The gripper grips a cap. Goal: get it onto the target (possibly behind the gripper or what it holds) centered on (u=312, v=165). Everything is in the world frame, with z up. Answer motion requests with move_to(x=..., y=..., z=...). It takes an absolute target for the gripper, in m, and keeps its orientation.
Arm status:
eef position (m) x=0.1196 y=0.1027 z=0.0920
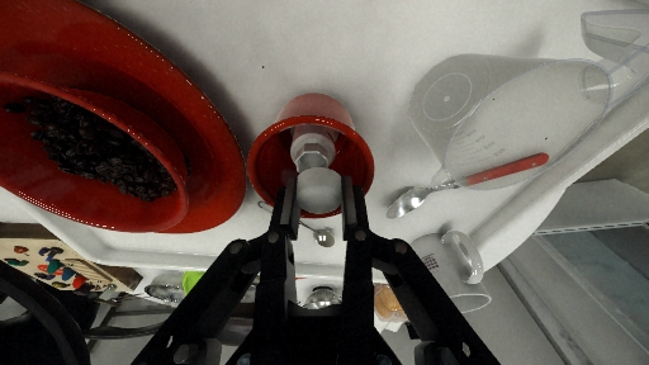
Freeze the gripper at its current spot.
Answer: move_to(x=0.1196, y=0.1027, z=0.0920)
